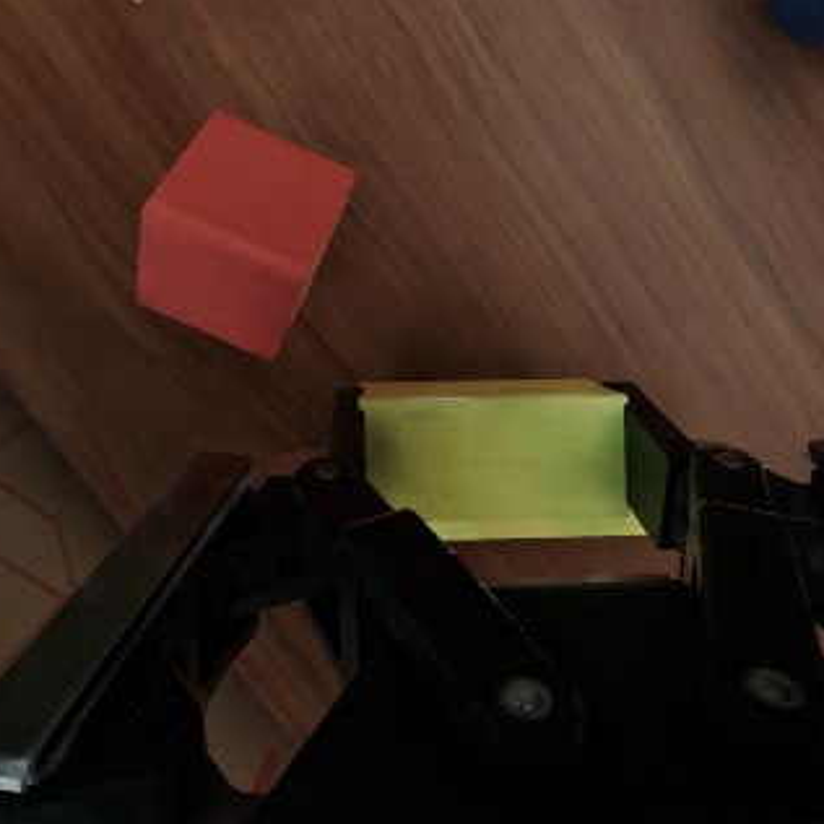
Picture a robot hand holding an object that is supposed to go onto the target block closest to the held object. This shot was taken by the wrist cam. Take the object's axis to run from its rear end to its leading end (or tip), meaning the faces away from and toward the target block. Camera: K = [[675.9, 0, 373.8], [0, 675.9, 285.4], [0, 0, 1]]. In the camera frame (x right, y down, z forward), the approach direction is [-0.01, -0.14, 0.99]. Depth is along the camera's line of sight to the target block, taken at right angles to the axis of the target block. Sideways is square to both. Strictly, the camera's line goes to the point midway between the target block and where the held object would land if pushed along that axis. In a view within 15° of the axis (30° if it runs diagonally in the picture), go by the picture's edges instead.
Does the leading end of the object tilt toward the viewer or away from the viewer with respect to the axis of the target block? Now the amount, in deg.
7° away

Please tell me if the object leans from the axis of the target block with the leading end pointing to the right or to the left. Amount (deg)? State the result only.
3° left

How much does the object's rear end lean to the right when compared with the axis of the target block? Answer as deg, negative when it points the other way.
3

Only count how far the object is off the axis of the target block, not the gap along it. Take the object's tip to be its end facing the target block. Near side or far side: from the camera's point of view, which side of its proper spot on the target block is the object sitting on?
Near side

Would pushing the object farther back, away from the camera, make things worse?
No

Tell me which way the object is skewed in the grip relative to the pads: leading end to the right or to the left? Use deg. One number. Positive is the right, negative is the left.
0

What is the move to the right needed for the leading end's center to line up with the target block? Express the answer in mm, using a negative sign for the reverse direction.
1.3

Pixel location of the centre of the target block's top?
[504, 489]

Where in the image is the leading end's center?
[473, 432]

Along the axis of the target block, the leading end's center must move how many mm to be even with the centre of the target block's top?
3.6 mm

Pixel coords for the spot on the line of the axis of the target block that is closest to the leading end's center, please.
[506, 495]

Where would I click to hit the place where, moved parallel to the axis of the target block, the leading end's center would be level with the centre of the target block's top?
[471, 427]

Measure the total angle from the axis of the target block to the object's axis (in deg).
8
